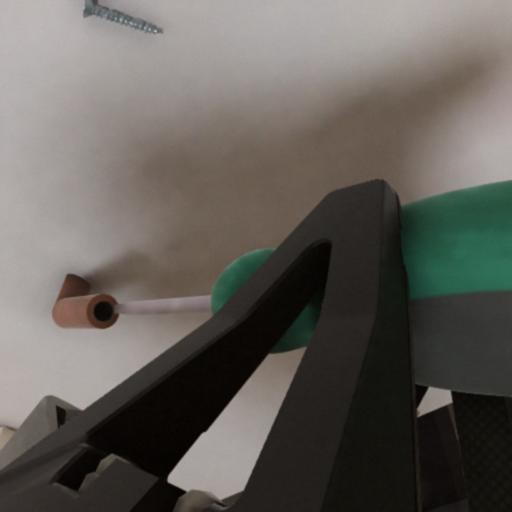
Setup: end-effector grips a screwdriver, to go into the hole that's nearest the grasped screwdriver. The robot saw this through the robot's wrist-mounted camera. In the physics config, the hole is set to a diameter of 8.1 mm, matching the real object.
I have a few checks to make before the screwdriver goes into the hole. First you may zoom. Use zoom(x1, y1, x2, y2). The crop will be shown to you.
zoom(60, 250, 170, 360)
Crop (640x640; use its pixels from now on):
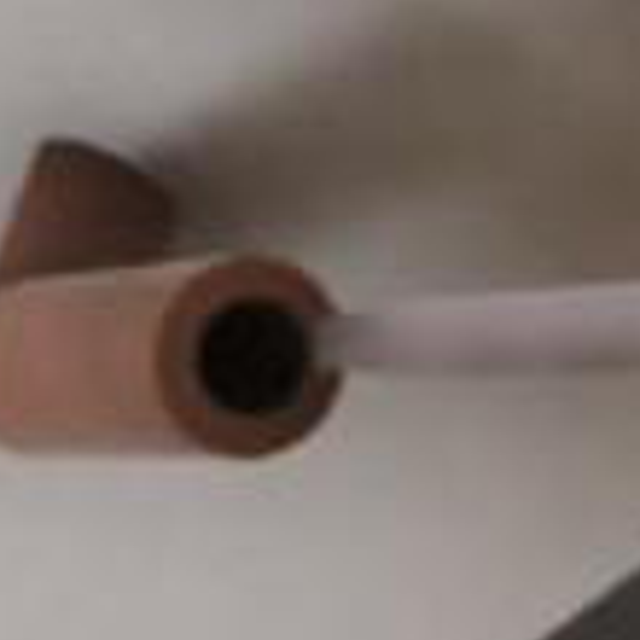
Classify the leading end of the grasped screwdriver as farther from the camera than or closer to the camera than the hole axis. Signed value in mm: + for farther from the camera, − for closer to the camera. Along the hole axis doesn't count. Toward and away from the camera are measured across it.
-1.9
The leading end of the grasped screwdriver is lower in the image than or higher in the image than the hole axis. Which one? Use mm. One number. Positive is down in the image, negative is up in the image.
-0.5
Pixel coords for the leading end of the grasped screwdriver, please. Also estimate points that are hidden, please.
(314, 346)
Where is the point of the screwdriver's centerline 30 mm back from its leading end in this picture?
(537, 331)
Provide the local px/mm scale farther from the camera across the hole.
13.7
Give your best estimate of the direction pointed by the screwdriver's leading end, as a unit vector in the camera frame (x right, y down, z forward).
[-0.64, 0.11, 0.76]
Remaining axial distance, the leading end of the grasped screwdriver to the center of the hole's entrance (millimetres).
14.1 mm
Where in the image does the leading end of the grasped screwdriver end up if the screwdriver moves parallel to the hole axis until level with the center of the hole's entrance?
(226, 351)
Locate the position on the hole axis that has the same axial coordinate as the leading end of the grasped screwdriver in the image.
(342, 351)
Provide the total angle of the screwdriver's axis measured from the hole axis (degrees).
0°
